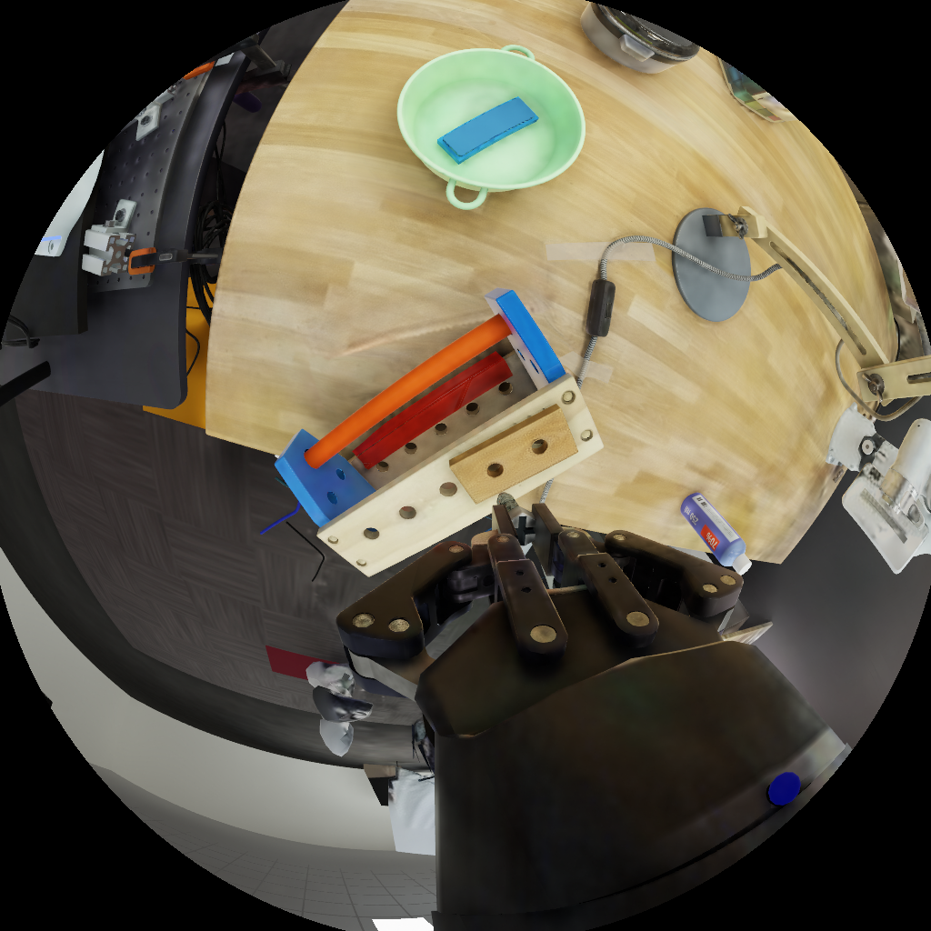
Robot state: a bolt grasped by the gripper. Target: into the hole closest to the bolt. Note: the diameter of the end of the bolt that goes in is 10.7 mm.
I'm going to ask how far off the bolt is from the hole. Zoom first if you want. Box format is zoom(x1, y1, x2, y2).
zoom(420, 440, 560, 580)
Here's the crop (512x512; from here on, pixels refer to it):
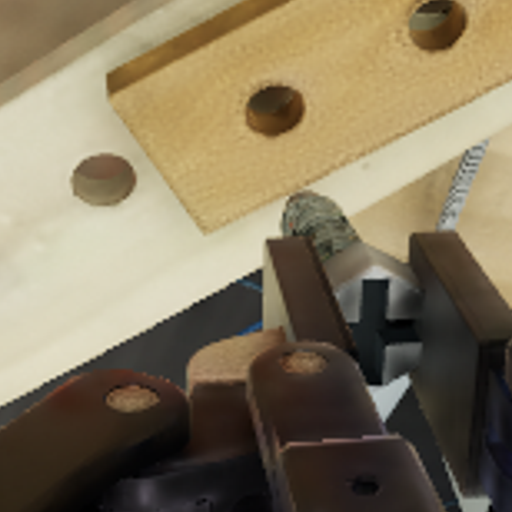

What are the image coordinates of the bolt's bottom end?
(304, 208)

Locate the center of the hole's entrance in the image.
(275, 111)

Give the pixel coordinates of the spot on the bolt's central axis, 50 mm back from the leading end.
(370, 330)

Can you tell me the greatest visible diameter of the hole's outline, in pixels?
61 px

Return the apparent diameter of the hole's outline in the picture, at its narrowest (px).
50 px

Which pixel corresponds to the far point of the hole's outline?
(283, 135)

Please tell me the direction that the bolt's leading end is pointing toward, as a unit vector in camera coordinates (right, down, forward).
[-0.08, -0.24, 0.97]

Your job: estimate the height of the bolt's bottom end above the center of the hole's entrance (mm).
35 mm

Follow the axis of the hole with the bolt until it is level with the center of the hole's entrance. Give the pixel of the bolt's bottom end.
(269, 100)

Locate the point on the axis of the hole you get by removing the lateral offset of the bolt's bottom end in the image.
(310, 219)

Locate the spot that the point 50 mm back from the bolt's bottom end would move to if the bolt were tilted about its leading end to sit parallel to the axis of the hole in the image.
(370, 418)

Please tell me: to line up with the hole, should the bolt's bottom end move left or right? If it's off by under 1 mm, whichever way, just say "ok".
ok

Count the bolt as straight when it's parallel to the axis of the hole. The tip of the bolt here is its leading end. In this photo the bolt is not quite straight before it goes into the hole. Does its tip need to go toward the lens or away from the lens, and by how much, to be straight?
Toward the lens, 18°

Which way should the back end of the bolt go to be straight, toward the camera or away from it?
Away from the camera, by 18°.

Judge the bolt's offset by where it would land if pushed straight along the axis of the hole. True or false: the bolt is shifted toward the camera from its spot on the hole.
True
